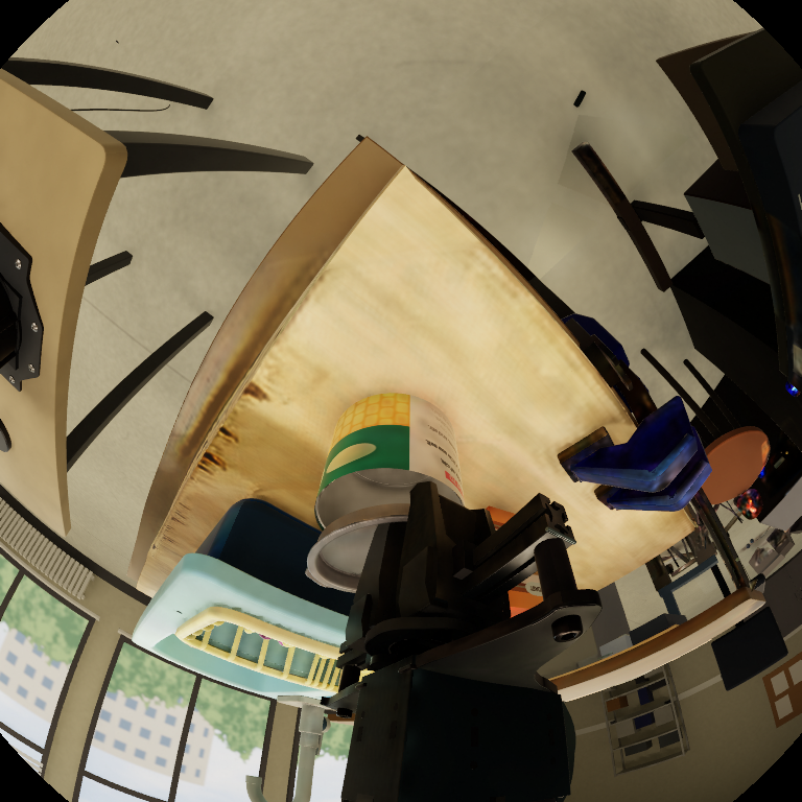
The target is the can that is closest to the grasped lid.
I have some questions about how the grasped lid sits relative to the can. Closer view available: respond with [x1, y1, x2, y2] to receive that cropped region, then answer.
[280, 390, 560, 670]
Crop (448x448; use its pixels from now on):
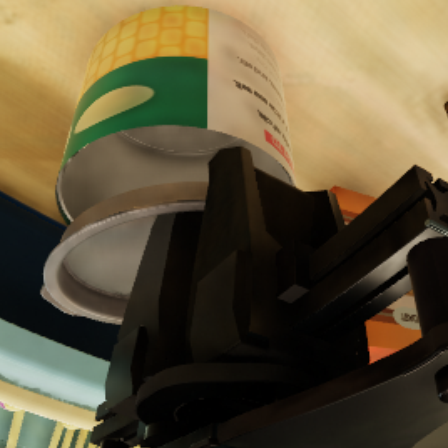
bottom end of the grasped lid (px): [172, 246]
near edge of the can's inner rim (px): [181, 123]
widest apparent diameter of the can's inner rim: 230 px
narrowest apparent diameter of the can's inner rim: 139 px
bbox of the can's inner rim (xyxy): [61, 124, 291, 264]
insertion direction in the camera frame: [0.02, -0.56, 0.83]
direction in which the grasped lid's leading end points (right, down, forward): [-0.17, -0.60, 0.78]
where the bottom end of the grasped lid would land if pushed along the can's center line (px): [174, 207]
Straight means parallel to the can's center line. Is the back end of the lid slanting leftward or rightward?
It slants rightward.
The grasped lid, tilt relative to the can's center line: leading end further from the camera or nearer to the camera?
nearer
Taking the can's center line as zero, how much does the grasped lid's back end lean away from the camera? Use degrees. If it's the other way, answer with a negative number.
2.7
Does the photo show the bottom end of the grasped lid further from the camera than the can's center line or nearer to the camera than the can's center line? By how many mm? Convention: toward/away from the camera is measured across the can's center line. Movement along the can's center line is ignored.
further, 1.0 mm
